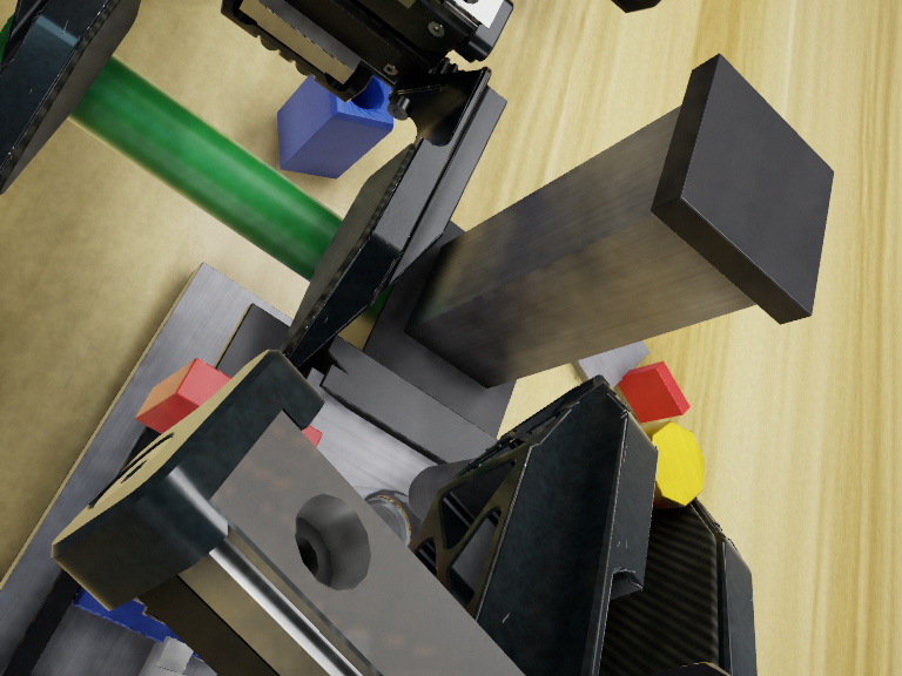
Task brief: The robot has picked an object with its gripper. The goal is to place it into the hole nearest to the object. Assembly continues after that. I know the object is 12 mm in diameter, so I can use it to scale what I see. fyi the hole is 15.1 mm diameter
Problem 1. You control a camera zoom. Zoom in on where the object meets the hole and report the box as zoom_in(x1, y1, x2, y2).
zoom_in(310, 400, 530, 620)
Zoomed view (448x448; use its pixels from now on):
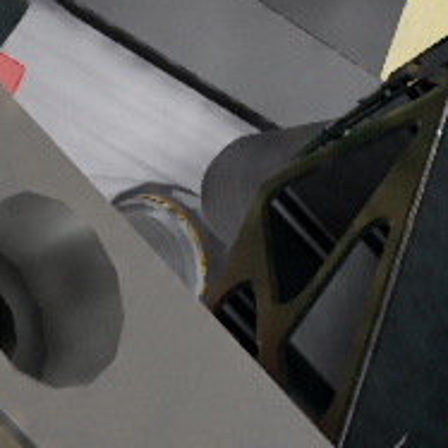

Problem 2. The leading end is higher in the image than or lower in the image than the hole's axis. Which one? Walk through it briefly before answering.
Leading end at [241, 196], hole at [159, 269]
Gap along the axis ≈ 4.0 mm
Pushed straight in, it lands at [221, 199]
Its miss has a component of 62.1 px up in the image
Scale that way ≈ 10.05 px/mm
Offset = 62.1 / 10.05 = 6.2 mm
Answer: Higher

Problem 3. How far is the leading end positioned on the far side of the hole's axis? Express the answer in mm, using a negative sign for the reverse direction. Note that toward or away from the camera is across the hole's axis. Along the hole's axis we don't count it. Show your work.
Leading end at [241, 196], hole at [159, 269]
Gap along the axis ≈ 4.0 mm
Pushed straight in, it lands at [221, 199]
Its miss has a component of 68.3 px away from the camera
Scale that way ≈ 8.47 px/mm
Offset = 68.3 / 8.47 = 8.1 mm
Answer: 8.1
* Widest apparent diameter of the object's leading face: 110 px
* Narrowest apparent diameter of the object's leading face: 90 px
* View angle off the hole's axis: 30 degrees
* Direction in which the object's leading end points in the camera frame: [-0.56, 0.23, 0.79]
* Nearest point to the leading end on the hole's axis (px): [179, 268]
